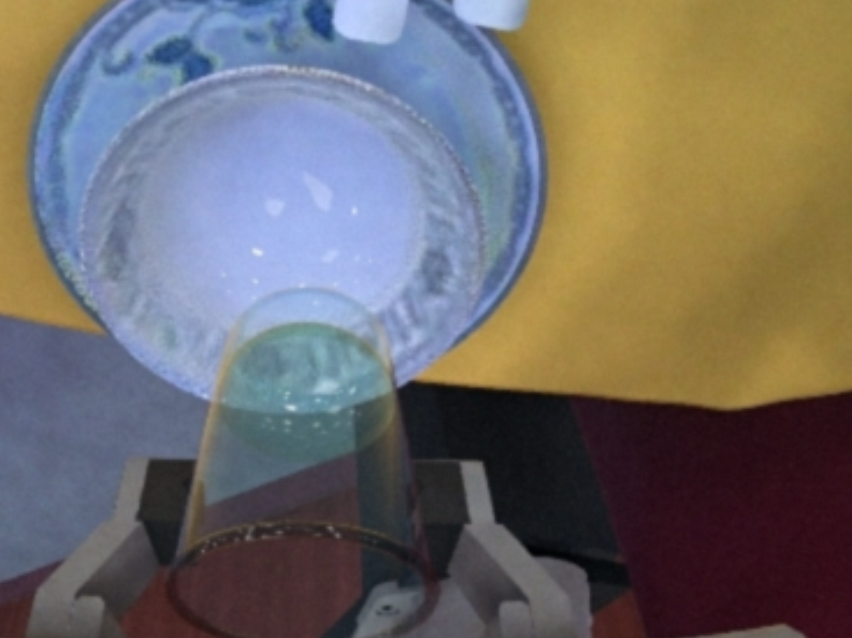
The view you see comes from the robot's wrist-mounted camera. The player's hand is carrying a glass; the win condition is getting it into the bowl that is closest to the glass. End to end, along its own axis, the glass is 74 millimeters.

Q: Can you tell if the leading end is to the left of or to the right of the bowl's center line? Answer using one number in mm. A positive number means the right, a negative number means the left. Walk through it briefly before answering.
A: Leading end at (307, 346), bowl at (280, 271)
Gap along the axis ≈ 18.8 mm
Pushed straight in, it lands at (308, 304)
Its miss has a component of 29.6 px to the right
Scale that way ≈ 3.61 px/mm
Offset = 29.6 / 3.61 = 8.2 mm
Answer: 8.2
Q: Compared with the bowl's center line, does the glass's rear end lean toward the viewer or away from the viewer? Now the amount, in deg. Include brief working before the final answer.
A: Leading end at (307, 346)
50 mm back along its center line: (303, 503)
If it were straight, that would be at (305, 504)
The difference has a component of 1.1 px toward the viewer
At about 2.8 px/mm, that's 1.1 / 2.8 = 0.4 mm
Its rear end leans asin(0.4 / 50) = 0° that way
Answer: 0°
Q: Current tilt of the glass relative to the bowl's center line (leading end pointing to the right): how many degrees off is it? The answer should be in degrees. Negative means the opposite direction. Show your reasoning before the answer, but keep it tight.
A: Leading end at (307, 346)
50 mm back along its center line: (303, 503)
If it were straight, that would be at (305, 504)
The difference has a component of 2.0 px to the left
At about 4.87 px/mm, that's 2.0 / 4.87 = 0.4 mm
Its rear end leans asin(0.4 / 50) = 0° that way
Answer: 0
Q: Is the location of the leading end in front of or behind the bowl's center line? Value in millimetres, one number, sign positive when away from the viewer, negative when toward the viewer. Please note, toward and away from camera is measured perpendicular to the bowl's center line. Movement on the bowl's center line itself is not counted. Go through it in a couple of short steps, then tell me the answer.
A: Leading end at (307, 346), bowl at (280, 271)
Gap along the axis ≈ 18.8 mm
Pushed straight in, it lands at (308, 304)
Its miss has a component of 32.2 px away from the viewer
Scale that way ≈ 2.93 px/mm
Offset = 32.2 / 2.93 = 11.0 mm
Answer: 11.0
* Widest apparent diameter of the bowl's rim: 394 px
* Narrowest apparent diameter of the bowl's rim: 331 px
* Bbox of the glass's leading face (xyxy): [231, 284, 384, 400]
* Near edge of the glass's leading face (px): (312, 283)
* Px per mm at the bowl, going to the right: 3.7
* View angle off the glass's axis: 40°
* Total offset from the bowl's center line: 13.7 mm
